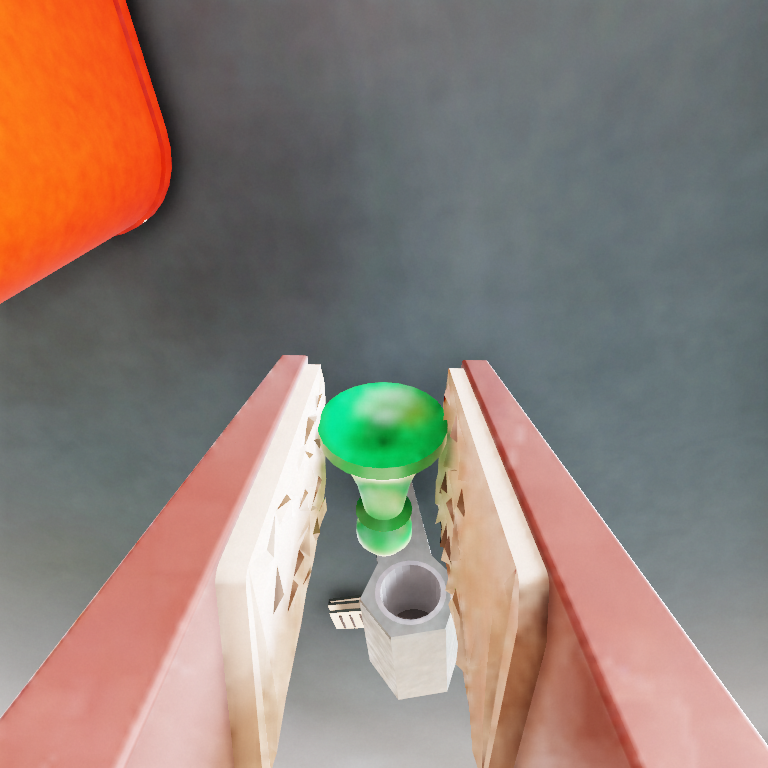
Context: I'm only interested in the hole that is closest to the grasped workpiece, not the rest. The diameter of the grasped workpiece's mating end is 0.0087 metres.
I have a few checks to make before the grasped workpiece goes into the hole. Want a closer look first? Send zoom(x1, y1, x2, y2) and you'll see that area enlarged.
zoom(90, 310, 500, 720)
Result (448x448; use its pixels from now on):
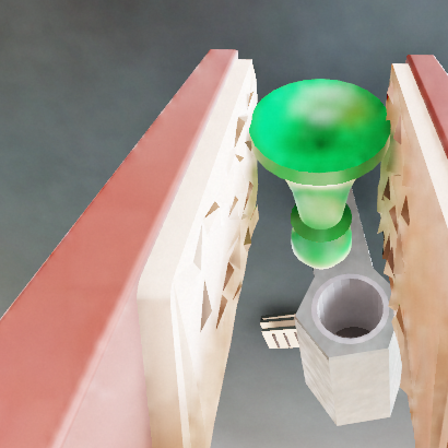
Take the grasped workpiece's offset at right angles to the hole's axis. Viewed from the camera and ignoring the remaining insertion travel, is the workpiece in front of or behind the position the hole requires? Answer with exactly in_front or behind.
in_front
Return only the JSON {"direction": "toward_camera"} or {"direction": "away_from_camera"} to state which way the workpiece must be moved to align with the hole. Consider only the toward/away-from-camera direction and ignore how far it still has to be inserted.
{"direction": "away_from_camera"}
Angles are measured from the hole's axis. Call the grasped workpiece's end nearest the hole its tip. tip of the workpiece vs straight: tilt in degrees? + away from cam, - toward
+4°
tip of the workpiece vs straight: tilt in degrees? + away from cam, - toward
+4°
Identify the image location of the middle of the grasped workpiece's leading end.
x=321, y=255
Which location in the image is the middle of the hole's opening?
x=350, y=306
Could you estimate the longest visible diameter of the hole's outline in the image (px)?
67 px
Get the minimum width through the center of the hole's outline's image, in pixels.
60 px
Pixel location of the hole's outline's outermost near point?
x=353, y=338
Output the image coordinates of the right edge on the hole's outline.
x=383, y=303
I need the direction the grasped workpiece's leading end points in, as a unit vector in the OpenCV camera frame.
[0.01, 0.80, 0.59]
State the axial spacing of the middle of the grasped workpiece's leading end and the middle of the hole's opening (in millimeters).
22.8 mm
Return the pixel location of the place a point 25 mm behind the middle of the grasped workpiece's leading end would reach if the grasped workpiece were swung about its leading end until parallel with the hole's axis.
x=305, y=121
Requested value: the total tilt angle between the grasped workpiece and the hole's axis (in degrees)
5°
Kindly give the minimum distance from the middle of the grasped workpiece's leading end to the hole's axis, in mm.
7.6 mm
